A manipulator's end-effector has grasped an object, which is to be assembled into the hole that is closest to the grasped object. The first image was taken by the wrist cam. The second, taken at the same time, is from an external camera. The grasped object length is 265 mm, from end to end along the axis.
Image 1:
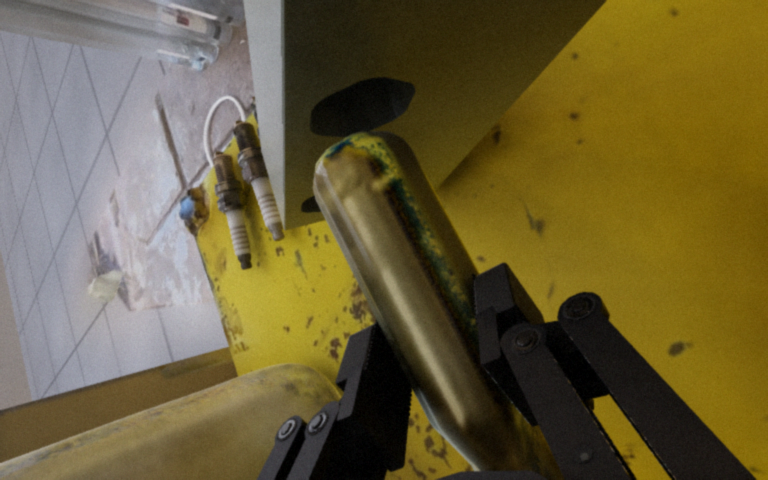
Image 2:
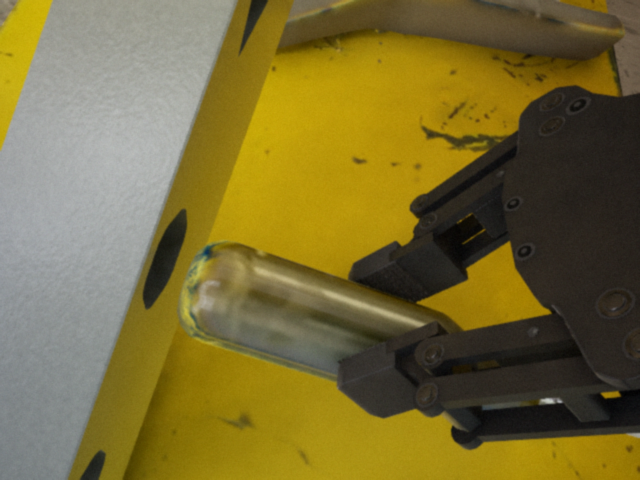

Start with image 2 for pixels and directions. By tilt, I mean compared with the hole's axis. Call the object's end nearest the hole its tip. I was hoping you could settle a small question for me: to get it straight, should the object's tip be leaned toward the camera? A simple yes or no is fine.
No

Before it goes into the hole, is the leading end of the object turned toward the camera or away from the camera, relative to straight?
toward

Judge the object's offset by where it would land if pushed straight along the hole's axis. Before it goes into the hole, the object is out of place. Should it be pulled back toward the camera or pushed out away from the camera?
Pushed out

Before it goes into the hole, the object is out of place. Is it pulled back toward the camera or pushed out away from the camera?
Pulled back

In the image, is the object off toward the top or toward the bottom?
Bottom

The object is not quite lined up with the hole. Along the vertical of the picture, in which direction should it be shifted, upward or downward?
Upward

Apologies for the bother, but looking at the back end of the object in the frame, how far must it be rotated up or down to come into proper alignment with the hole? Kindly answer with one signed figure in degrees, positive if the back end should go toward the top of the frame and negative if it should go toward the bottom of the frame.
-2°

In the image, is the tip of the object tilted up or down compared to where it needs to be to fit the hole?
down

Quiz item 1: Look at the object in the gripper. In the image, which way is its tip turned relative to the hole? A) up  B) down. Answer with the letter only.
B
